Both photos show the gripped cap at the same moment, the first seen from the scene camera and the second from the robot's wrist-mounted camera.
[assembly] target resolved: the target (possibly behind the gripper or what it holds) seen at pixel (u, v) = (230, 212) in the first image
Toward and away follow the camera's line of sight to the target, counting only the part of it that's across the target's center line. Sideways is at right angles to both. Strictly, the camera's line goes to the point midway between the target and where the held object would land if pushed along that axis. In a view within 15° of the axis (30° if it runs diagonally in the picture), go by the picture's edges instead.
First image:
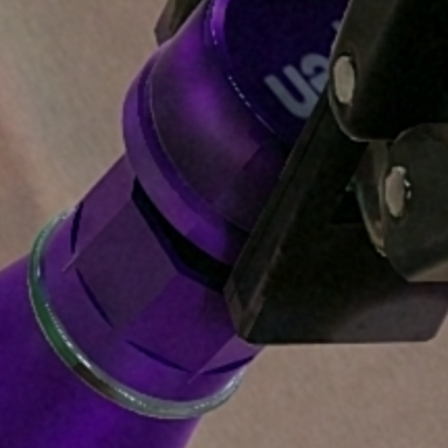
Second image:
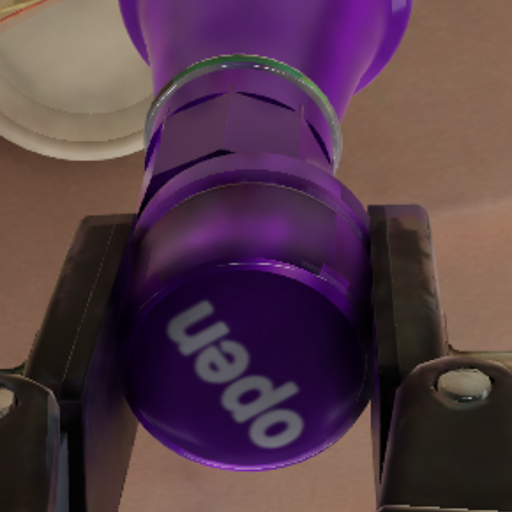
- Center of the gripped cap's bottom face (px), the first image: (248, 164)
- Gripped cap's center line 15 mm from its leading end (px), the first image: (319, 78)
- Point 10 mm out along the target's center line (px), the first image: (281, 158)
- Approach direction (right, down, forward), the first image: [-0.52, 0.55, 0.66]
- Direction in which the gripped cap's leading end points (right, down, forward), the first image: [-0.48, 0.57, 0.67]
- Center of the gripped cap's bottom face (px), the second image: (255, 262)
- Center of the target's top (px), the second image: (230, 235)
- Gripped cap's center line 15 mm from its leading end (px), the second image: (247, 354)
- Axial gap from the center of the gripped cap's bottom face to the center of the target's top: 4.0 mm
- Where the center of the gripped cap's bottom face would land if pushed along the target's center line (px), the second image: (258, 238)
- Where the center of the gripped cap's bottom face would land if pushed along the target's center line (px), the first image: (228, 186)
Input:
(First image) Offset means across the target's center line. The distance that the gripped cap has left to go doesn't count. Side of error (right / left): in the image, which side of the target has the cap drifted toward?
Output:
Left
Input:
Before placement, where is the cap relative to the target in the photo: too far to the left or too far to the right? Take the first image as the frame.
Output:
It's too far to the left.
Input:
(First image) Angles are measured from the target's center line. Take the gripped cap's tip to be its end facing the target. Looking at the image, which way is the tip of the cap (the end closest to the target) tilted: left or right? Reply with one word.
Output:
right
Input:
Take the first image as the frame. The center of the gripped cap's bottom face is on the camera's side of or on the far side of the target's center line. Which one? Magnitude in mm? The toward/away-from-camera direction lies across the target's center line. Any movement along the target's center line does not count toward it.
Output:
Far side, 2.8 mm
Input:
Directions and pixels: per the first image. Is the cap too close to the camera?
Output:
No.
